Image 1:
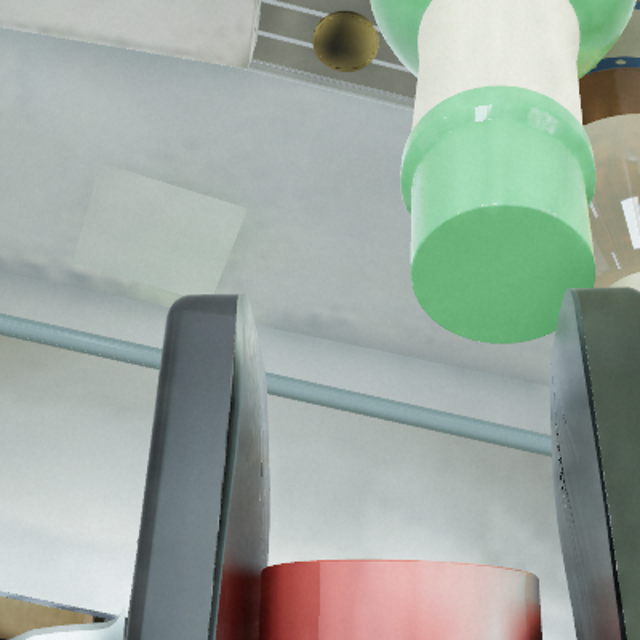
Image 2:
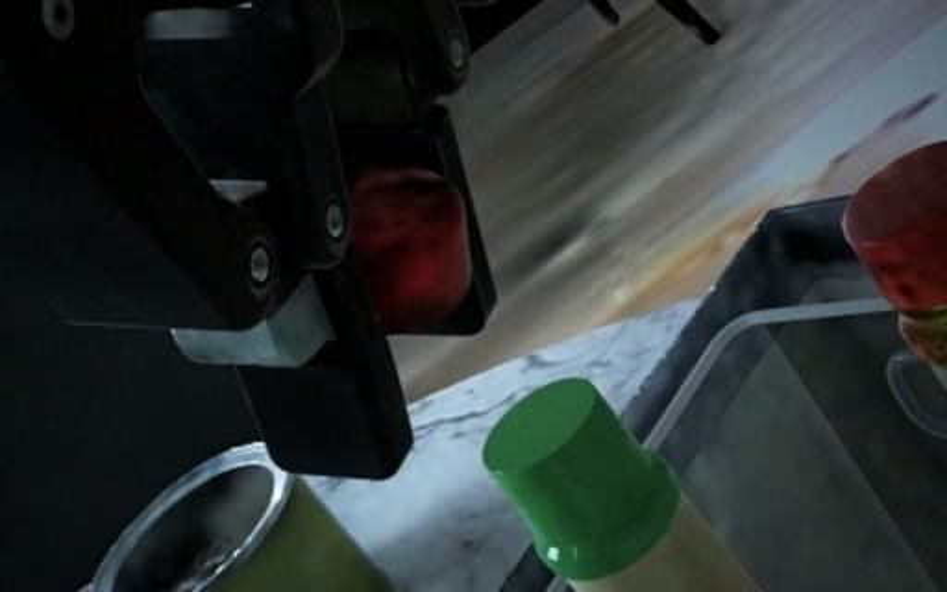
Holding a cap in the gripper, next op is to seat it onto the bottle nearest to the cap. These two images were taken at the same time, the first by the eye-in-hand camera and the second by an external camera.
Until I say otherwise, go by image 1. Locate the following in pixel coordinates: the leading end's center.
[399, 574]
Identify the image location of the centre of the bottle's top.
[502, 278]
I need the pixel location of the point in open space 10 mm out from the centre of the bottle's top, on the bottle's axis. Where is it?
[506, 338]
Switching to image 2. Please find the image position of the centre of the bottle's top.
[537, 423]
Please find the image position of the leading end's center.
[387, 283]
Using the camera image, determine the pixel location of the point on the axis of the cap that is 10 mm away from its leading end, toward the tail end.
[378, 227]
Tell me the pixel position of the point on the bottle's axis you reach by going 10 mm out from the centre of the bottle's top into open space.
[503, 378]
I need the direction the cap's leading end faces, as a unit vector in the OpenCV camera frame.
[0.11, 0.78, 0.61]
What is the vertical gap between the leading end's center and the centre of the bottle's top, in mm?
37.7 mm
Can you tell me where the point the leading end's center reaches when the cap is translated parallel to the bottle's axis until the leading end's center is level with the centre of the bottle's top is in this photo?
[528, 467]
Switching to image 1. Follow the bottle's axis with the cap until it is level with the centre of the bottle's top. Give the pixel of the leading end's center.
[410, 291]
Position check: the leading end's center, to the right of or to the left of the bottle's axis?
left
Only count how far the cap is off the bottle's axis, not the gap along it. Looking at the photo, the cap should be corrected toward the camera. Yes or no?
Yes
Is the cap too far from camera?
Yes
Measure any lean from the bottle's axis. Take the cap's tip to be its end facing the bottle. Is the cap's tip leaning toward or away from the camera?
It's leaning toward the camera.
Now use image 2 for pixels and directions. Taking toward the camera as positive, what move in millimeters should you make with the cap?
-9.5 mm
